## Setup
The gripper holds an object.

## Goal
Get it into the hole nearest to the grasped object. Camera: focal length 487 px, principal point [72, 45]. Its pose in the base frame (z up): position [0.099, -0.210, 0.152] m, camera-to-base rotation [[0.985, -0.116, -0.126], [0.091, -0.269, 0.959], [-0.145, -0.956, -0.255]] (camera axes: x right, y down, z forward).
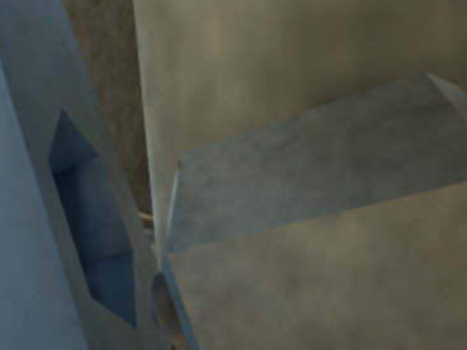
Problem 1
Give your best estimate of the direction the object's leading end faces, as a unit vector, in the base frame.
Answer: [-0.90, 0.23, -0.37]
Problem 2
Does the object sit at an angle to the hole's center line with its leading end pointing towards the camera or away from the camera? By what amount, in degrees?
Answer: Away, 14°
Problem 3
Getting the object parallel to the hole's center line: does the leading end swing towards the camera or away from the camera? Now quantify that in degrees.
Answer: Towards, 14°
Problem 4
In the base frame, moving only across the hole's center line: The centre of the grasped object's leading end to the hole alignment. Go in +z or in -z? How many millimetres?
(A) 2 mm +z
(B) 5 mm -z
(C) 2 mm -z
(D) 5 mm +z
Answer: D
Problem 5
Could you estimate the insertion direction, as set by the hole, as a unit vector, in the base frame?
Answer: [-0.96, 0.00, -0.29]
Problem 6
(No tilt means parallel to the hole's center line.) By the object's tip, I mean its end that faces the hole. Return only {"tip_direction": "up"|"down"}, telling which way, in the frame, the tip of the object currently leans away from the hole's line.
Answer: {"tip_direction": "up"}
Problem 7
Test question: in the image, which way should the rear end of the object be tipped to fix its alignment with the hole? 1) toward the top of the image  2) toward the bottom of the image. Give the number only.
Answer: 1
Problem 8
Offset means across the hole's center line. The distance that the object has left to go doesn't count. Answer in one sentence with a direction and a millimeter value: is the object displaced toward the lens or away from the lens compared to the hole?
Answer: It is displaced 11 mm toward the lens.
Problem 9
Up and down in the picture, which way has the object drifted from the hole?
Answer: Down
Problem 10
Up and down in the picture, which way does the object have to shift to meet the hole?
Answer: Up
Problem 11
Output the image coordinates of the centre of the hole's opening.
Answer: [96, 211]
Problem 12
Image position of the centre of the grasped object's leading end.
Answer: [160, 307]
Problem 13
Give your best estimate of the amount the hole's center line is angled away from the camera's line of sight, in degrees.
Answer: 75°
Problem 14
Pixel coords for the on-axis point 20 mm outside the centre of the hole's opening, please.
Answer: [213, 170]
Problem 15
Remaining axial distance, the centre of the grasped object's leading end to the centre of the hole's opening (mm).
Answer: 8 mm
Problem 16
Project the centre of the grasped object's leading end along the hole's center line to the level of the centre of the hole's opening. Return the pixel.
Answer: [106, 323]
